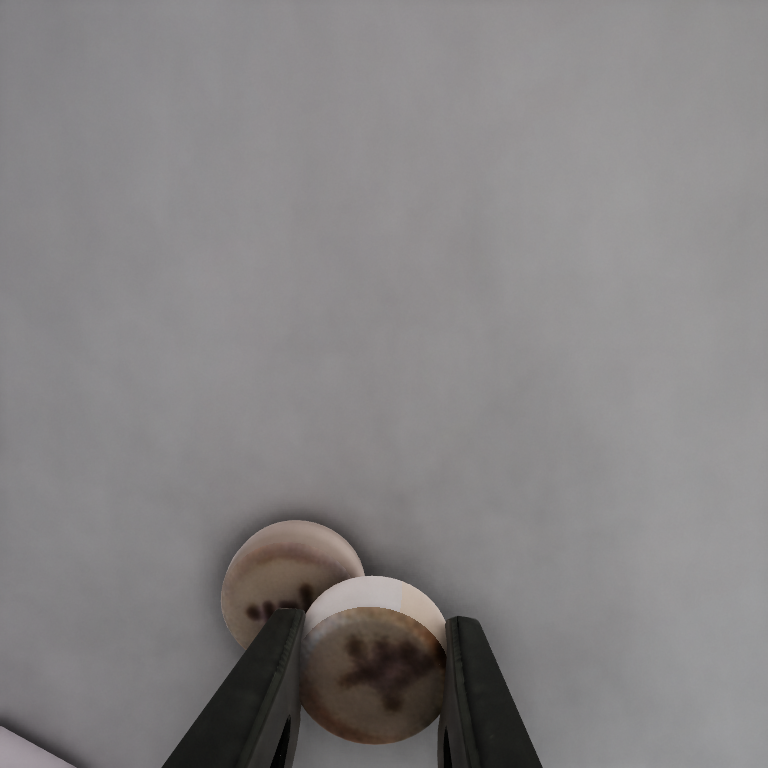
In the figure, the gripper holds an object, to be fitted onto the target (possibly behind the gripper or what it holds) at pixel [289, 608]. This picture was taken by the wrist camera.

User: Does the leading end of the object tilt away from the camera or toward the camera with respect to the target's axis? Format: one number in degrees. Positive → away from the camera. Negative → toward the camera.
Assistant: -1
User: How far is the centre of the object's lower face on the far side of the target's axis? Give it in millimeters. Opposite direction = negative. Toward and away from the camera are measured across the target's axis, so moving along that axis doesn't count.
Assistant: 0.5
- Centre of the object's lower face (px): (375, 639)
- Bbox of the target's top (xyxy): [219, 542, 361, 670]
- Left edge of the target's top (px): (219, 593)
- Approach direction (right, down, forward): [0.04, -0.19, 0.98]
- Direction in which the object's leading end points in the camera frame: [0.04, -0.20, 0.98]
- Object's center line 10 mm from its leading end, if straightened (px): (371, 679)
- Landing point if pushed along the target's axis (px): (375, 629)
